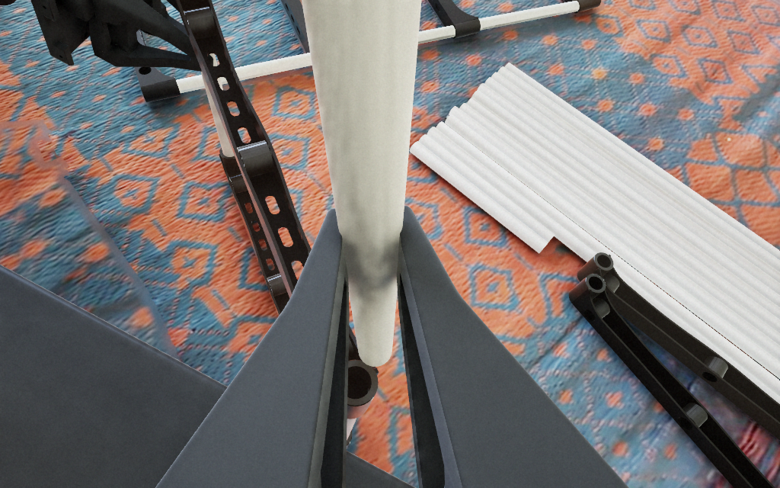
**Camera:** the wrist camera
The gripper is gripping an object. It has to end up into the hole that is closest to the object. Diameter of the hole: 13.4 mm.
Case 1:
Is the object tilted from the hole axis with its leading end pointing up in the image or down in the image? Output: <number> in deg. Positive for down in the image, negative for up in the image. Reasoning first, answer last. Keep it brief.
Leading end at [375, 349]
50 mm back along its center line: [373, 307]
If it were straight, that would be at [390, 303]
The difference has a component of 5.0 px down in the image
At about 3.09 px/mm, that's 5.0 / 3.09 = 1.6 mm
Its back end leans asin(1.6 / 50) = 2° that way, so its leading end points up in the image
Answer: -2
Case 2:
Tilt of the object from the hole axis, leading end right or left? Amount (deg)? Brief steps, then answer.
Leading end at [375, 349]
50 mm back along its center line: [373, 307]
If it were straight, that would be at [390, 303]
The difference has a component of 17.1 px left
At about 3.27 px/mm, that's 17.1 / 3.27 = 5.2 mm
Its back end leans asin(5.2 / 50) = 6° that way, so its leading end points right
Answer: right, 6°
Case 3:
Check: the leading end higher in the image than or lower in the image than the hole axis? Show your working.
Leading end at [375, 349], hole at [355, 382]
Gap along the axis ≈ 20.0 mm
Pushed straight in, it lands at [370, 362]
Its miss has a component of 20.1 px up in the image
Scale that way ≈ 2.37 px/mm
Offset = 20.1 / 2.37 = 8.5 mm
Answer: higher
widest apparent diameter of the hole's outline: 33 px
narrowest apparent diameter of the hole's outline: 32 px
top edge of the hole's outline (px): [355, 366]
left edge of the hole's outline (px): [339, 381]
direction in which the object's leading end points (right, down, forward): [-0.02, 0.45, 0.89]
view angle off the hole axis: 13°
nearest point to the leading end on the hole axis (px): [358, 370]
